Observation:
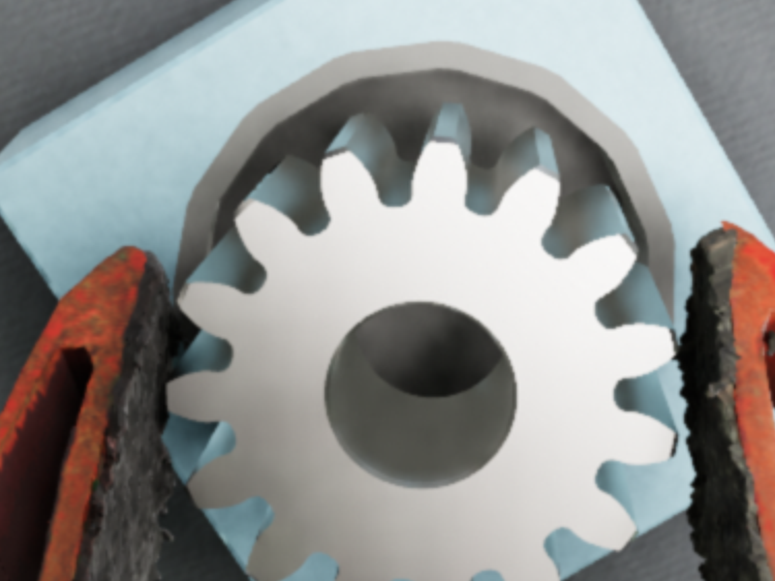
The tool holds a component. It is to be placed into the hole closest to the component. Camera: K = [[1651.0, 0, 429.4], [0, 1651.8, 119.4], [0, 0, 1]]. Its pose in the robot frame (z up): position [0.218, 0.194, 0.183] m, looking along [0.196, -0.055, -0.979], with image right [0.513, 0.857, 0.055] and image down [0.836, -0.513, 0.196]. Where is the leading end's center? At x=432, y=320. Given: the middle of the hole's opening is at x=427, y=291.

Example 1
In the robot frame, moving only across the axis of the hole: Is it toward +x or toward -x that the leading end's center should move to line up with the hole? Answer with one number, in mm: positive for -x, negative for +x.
1

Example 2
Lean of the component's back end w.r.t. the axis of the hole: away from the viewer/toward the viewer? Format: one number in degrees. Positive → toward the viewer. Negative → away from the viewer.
5

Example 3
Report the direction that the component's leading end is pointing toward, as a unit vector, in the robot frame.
[0.11, 0.04, -0.99]

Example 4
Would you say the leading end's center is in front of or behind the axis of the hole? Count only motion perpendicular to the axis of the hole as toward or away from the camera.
behind

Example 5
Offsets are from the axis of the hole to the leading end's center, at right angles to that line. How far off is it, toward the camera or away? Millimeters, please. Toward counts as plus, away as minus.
-1 mm

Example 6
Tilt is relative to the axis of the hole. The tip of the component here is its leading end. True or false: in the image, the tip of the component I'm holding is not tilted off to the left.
True

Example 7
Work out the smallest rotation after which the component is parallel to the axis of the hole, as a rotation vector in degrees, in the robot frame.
[-2, 6, 0]

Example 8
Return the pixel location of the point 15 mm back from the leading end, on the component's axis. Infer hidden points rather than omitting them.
x=425, y=362

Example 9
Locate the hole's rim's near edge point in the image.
x=388, y=71

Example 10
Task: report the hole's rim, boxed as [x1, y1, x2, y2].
[202, 71, 648, 501]

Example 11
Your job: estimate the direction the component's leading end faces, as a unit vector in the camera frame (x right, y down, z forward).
[0.04, -0.12, 0.99]

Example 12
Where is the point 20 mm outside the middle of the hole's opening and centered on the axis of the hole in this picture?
x=439, y=358

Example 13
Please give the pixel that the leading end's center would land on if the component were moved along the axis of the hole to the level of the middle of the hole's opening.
x=428, y=300
